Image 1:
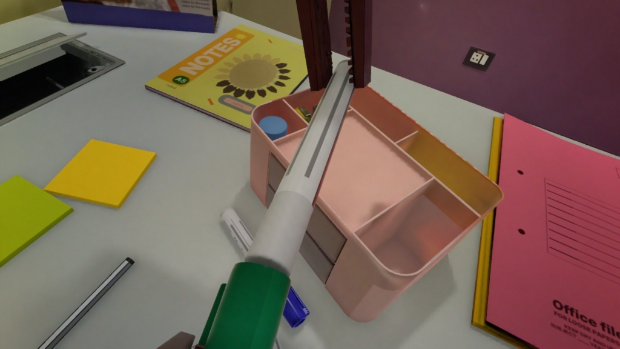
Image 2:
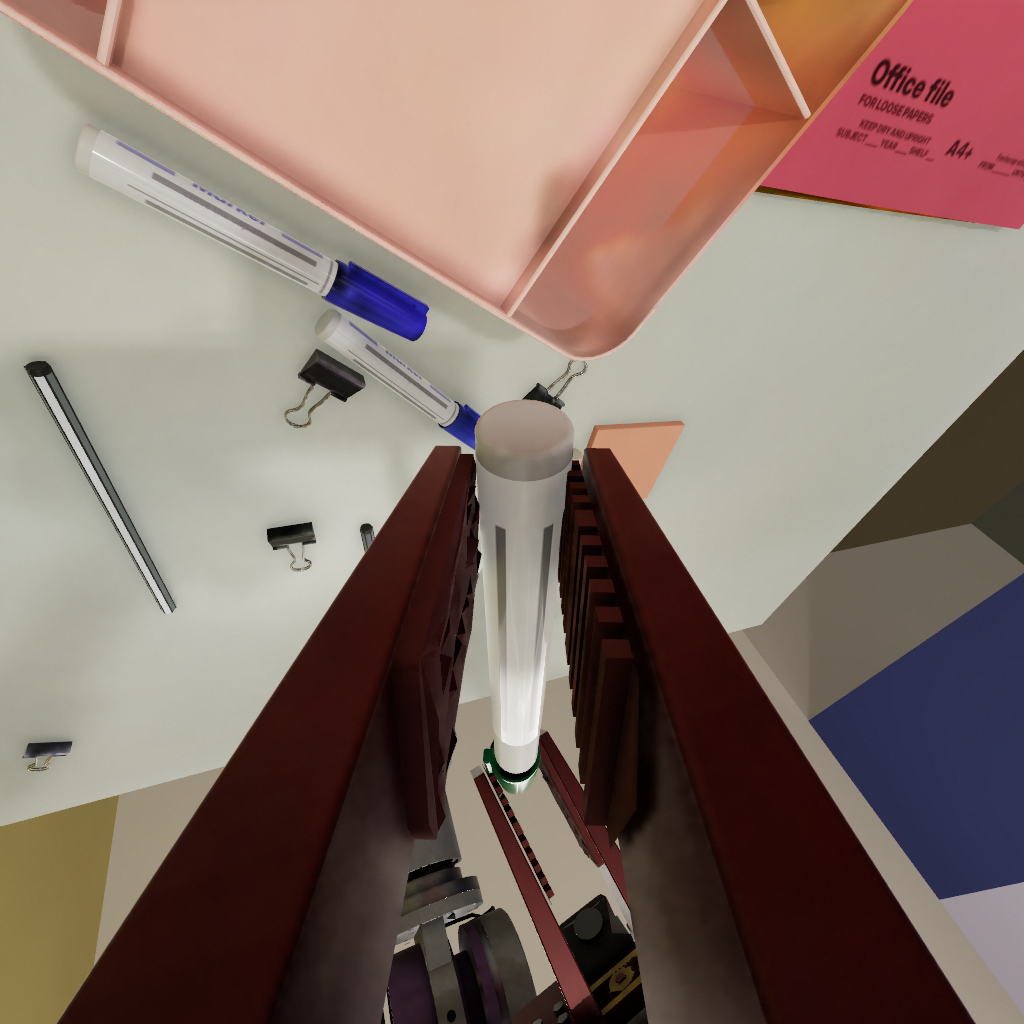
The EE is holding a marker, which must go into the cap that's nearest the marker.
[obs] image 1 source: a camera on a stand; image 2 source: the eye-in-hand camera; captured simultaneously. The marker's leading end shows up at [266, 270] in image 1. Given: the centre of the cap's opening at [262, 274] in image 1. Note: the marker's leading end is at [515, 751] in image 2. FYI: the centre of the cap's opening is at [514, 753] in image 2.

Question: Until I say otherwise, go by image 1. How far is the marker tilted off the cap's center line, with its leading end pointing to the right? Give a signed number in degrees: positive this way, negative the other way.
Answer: -5
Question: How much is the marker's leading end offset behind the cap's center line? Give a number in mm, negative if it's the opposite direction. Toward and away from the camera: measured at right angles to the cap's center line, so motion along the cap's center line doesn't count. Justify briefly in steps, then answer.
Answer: Leading end at [266, 270], cap at [262, 274]
Gap along the axis ≈ 1.5 mm
Pushed straight in, it lands at [264, 275]
Its miss has a component of 0.3 px away from the viewer
Scale that way ≈ 1.14 px/mm
Offset = 0.3 / 1.14 = 0.3 mm
So: 0.3
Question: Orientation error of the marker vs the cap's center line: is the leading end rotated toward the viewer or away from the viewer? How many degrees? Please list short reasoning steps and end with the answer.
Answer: Leading end at [266, 270]
50 mm back along its center line: [313, 155]
If it were straight, that would be at [306, 139]
The difference has a component of 11.5 px away from the viewer
At about 1.75 px/mm, that's 11.5 / 1.75 = 6.6 mm
Its rear end leans asin(6.6 / 50) = 8° that way, so its leading end points toward the viewer
So: 8° toward
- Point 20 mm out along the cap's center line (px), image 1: [282, 211]
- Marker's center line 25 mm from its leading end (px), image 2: [516, 719]
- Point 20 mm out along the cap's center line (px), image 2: [513, 741]
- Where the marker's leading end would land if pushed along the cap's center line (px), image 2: [516, 752]
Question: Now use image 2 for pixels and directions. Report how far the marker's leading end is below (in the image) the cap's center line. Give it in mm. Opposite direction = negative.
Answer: -0.5
